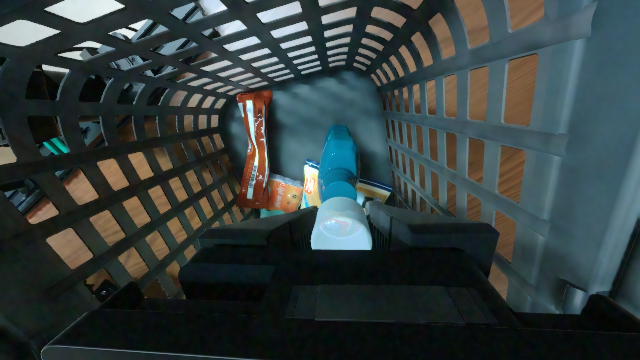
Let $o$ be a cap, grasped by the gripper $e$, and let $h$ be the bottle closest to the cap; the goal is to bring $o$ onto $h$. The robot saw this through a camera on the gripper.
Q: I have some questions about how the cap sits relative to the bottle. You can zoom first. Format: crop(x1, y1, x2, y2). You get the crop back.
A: crop(280, 170, 380, 270)
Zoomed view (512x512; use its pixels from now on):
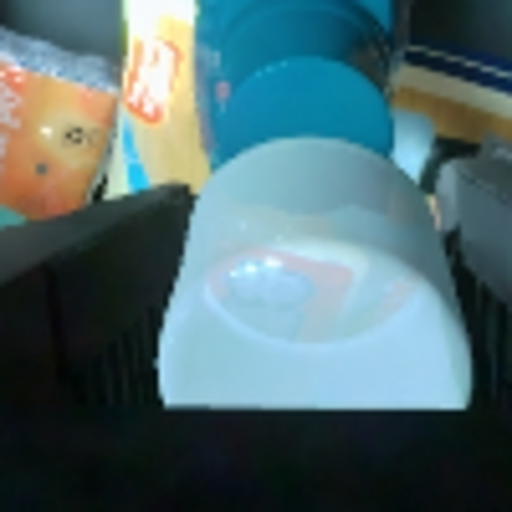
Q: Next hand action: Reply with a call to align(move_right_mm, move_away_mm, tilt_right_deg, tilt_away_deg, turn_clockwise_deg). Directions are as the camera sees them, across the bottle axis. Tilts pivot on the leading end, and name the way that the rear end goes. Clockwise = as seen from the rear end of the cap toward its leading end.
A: align(0.2, -5.1, 1, 0, 0)
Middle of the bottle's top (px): [306, 141]
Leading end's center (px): [310, 248]
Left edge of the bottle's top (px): [217, 145]
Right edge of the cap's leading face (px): [439, 244]
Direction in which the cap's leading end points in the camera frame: [0.08, -0.37, 0.93]
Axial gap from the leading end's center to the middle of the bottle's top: 20.4 mm
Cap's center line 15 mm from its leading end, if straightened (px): [313, 318]
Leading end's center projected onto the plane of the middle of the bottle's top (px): [306, 172]
